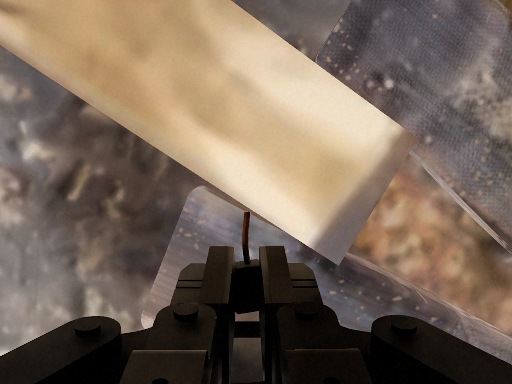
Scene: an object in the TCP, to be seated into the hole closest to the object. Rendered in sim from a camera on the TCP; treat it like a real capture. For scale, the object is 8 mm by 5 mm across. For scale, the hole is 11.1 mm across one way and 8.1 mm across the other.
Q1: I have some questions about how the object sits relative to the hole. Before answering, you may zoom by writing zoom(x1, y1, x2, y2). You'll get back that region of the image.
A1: zoom(150, 180, 340, 370)
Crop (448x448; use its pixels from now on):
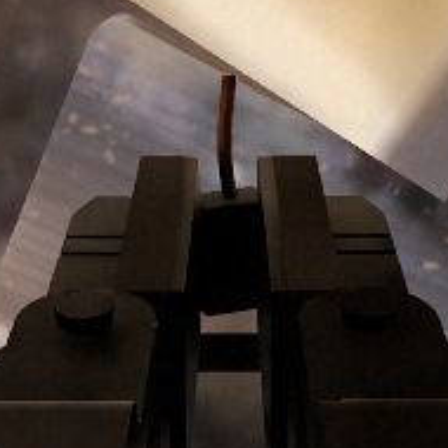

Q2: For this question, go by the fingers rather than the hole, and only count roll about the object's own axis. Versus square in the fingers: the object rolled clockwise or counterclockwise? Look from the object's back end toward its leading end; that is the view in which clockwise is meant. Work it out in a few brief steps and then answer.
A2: Across its leading end, its midline runs from (198, 309) to (261, 299)
Square in the fingers, that would run from (197, 304) to (263, 303)
So it's rolled about 18° counterclockwise
Answer: Counterclockwise

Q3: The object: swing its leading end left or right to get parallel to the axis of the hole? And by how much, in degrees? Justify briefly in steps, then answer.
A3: Leading end at (230, 304)
20 mm back along its center line: (230, 148)
If it were straight, that would be at (228, 154)
The difference has a component of 2.1 px right
At about 8.65 px/mm, that's 2.1 / 8.65 = 0.2 mm
Its back end leans asin(0.2 / 20) = 1° that way, so its leading end points left
Answer: Right, 1 degree

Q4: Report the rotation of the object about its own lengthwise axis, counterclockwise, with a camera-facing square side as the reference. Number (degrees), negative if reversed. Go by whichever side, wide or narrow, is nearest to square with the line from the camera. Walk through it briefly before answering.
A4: Across its leading end, its midline runs from (198, 309) to (261, 299)
Square to the camera, that would run from (197, 304) to (263, 303)
So it's rolled about 18° counterclockwise
Answer: 18

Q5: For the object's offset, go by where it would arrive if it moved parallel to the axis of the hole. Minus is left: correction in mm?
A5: -1.1 mm

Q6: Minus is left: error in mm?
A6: 1.1 mm

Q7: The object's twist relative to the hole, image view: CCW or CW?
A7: CCW

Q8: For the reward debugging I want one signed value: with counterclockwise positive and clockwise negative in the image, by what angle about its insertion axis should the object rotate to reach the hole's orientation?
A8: -19°

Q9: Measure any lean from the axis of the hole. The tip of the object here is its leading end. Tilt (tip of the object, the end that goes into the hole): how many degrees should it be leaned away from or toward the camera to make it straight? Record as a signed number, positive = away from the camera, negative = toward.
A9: 5°

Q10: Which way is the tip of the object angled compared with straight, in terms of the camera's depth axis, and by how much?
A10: Toward the camera, 5°

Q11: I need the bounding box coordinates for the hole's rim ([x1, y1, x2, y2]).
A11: [174, 332, 267, 372]

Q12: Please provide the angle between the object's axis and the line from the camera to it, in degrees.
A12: 62 degrees

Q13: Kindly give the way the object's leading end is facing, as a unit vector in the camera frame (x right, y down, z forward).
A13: [0.00, 0.96, 0.28]

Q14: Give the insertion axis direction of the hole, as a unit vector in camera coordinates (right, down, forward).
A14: [0.01, 0.93, 0.36]

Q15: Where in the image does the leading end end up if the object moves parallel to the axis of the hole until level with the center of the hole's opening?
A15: (231, 351)
